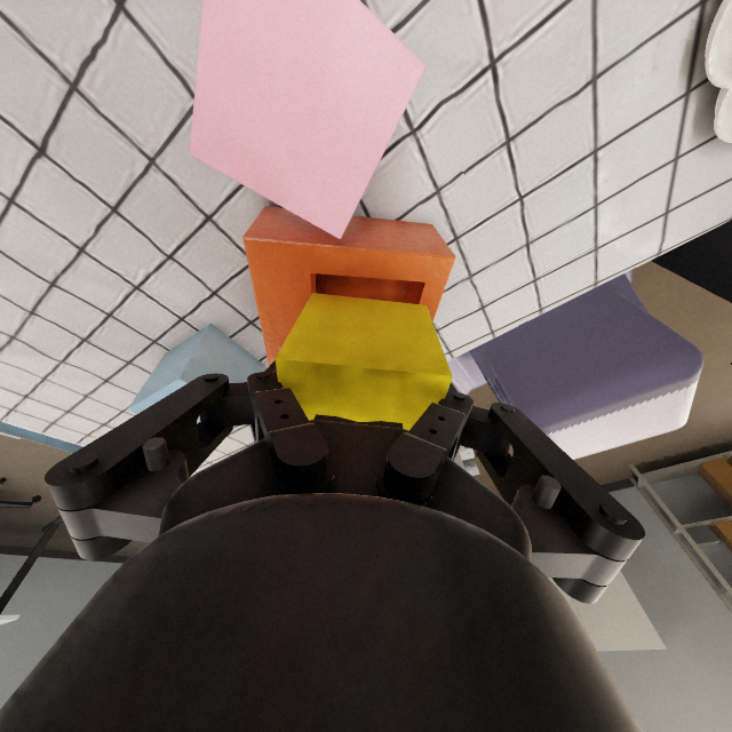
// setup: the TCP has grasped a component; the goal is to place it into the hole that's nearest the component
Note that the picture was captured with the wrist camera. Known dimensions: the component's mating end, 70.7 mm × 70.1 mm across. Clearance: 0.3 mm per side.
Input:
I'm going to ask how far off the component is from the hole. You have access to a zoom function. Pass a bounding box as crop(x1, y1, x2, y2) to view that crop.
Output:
crop(200, 210, 510, 520)
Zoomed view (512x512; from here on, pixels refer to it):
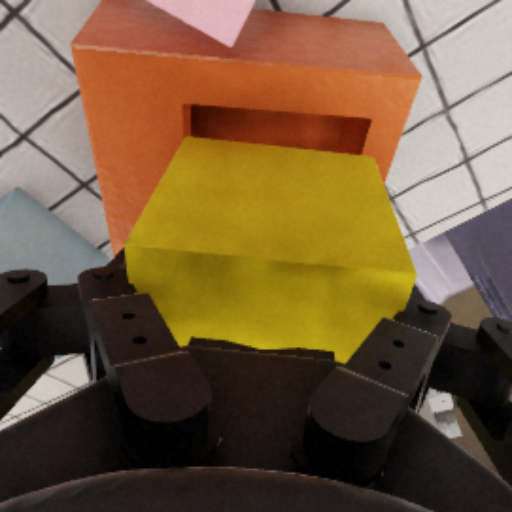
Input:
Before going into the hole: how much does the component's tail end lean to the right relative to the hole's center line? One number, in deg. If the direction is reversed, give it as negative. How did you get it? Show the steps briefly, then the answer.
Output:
Leading end at (271, 225)
50 mm back along its center line: (263, 307)
If it were straight, that would be at (280, 323)
The difference has a component of 14.3 px to the left
At about 3.03 px/mm, that's 14.3 / 3.03 = 4.7 mm
Its tail end leans asin(4.7 / 50) = 5° that way, so its leading end points to the right
So: -5
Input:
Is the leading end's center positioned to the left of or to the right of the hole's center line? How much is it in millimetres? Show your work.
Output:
Leading end at (271, 225), hole at (269, 188)
Gap along the axis ≈ 15.1 mm
Pushed straight in, it lands at (269, 202)
Its miss has a component of 1.5 px to the left
Scale that way ≈ 2.3 px/mm
Offset = 1.5 / 2.3 = 0.7 mm
So: 0.7 mm left
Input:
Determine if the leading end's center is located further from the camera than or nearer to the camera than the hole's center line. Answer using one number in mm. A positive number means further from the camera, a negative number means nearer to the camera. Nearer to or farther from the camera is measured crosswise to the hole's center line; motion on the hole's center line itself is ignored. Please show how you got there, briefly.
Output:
Leading end at (271, 225), hole at (269, 188)
Gap along the axis ≈ 15.1 mm
Pushed straight in, it lands at (269, 202)
Its miss has a component of 13.9 px further from the camera
Scale that way ≈ 1.84 px/mm
Offset = 13.9 / 1.84 = 7.6 mm
So: 7.6
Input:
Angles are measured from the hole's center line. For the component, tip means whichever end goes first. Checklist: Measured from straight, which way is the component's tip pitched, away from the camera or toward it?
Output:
The tip is pitched 9° away from the camera.
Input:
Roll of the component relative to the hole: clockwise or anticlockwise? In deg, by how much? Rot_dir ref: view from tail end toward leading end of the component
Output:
1° anticlockwise
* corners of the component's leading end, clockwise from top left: (184, 134), (374, 155), (339, 296), (188, 280)
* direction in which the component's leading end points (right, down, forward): [0.04, -0.59, 0.81]
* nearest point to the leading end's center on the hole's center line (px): (271, 211)
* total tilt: 11°
